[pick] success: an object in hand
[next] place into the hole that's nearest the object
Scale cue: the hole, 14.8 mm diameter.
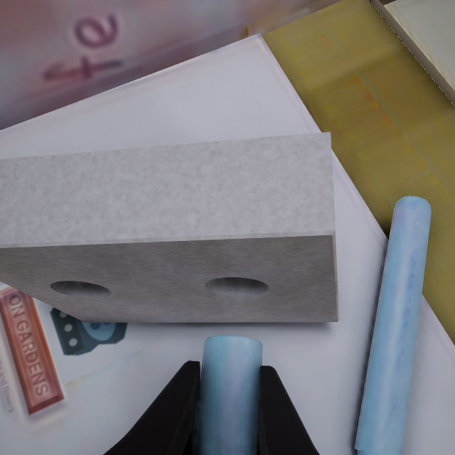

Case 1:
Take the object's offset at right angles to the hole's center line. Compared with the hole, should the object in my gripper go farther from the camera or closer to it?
It should go closer to the camera.
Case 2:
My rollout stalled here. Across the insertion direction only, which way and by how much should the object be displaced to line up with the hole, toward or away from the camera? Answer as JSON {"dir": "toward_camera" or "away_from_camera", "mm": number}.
{"dir": "toward_camera", "mm": 6}
